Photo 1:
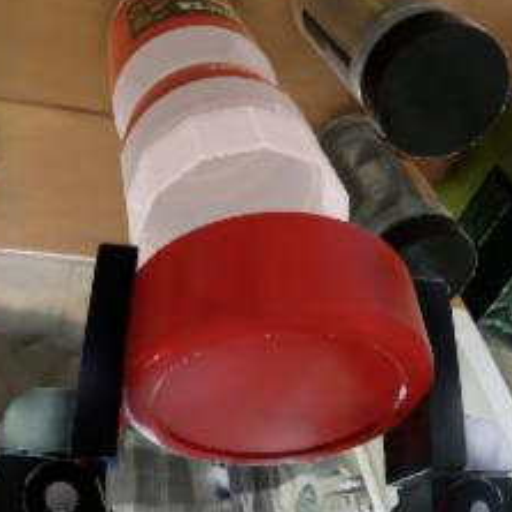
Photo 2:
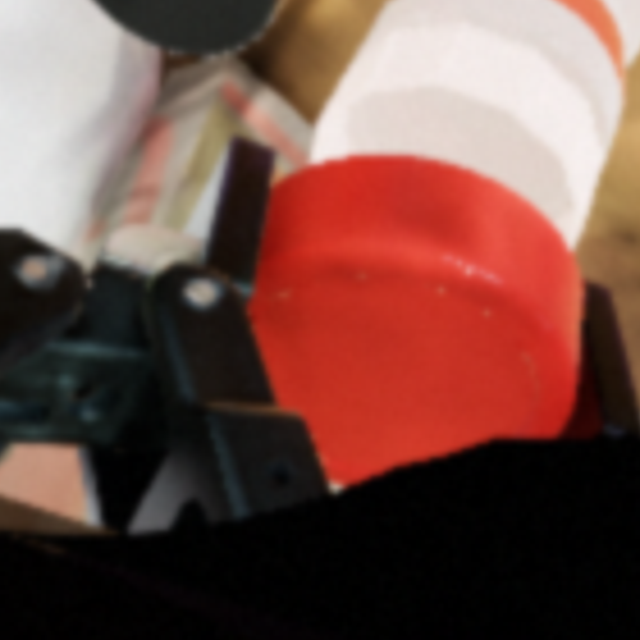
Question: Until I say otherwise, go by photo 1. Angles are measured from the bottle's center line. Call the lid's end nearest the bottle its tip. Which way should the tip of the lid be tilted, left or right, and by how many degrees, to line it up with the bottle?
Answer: Left, 9 degrees

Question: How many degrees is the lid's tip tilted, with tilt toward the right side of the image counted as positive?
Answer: 9°

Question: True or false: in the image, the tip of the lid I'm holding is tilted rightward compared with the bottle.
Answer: True

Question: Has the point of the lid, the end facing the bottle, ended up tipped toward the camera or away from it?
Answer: Toward the camera

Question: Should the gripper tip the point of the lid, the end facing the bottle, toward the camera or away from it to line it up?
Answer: Away from it
